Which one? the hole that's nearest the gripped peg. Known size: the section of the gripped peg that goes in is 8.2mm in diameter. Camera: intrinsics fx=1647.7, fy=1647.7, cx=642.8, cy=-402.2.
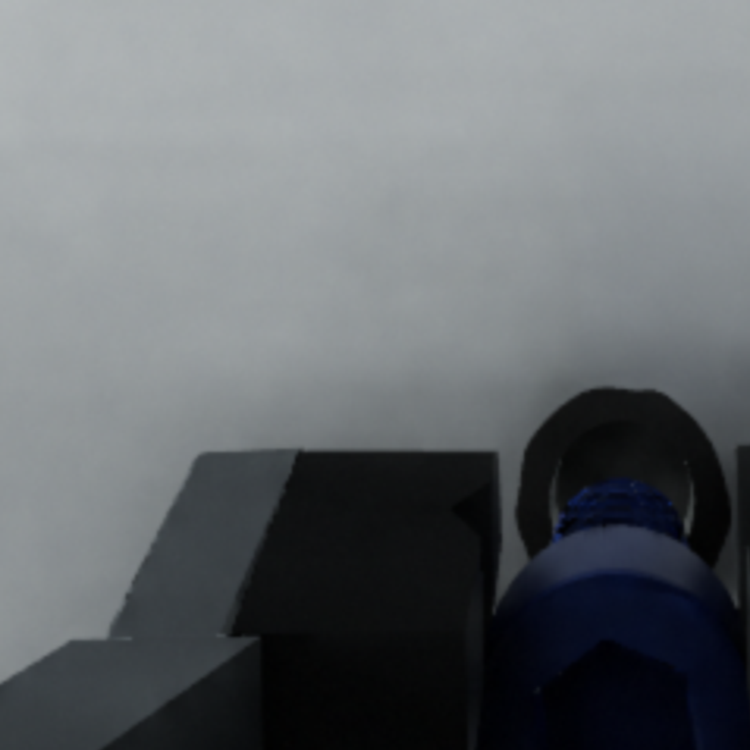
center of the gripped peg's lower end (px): x=619, y=551
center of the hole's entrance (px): x=622, y=501
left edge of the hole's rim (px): x=548, y=501
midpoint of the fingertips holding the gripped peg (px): x=617, y=568
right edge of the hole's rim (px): x=695, y=501
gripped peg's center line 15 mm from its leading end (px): x=617, y=634
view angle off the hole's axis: 4°
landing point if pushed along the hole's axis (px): x=619, y=548
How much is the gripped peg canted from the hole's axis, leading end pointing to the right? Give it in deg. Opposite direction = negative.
0
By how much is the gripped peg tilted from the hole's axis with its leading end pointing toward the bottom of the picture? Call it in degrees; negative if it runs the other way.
-9
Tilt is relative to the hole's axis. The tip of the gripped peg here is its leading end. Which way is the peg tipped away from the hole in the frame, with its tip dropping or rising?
rising
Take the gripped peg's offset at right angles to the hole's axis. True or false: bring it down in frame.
False
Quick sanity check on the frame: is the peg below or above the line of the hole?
Below
